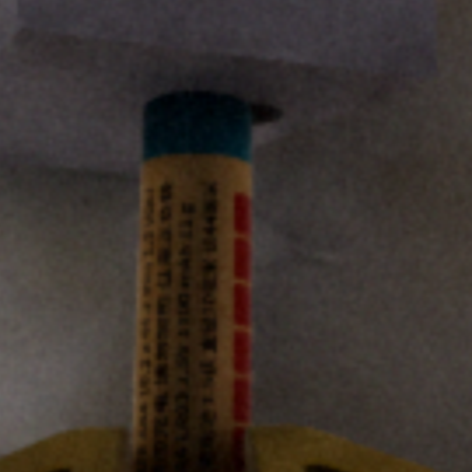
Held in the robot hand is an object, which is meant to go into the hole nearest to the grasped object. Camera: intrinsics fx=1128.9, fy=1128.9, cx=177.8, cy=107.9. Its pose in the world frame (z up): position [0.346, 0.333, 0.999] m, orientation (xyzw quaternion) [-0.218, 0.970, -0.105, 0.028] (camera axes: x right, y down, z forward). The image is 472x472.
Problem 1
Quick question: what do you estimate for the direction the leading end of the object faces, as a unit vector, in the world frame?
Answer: [0.41, -0.91, -0.09]
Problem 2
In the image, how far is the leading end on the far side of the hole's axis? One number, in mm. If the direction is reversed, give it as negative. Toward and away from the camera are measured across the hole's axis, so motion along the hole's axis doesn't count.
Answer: -9.0
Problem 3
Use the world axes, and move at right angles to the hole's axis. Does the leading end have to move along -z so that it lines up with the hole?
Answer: yes
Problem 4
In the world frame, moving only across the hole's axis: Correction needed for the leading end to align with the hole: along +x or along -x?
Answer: -x
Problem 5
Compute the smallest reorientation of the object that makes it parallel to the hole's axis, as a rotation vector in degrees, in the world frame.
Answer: [-5, -2, 0]
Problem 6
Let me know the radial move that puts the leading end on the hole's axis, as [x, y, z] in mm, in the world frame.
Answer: [-2.3, -1.1, -9.0]
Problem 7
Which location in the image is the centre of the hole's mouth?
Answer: x=222, y=114
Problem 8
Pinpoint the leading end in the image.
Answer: x=197, y=102
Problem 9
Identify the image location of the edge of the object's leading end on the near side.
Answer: x=197, y=84
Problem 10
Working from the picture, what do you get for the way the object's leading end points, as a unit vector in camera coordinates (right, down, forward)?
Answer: [0.02, -0.95, 0.30]
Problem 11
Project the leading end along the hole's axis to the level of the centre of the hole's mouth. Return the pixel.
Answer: x=198, y=93
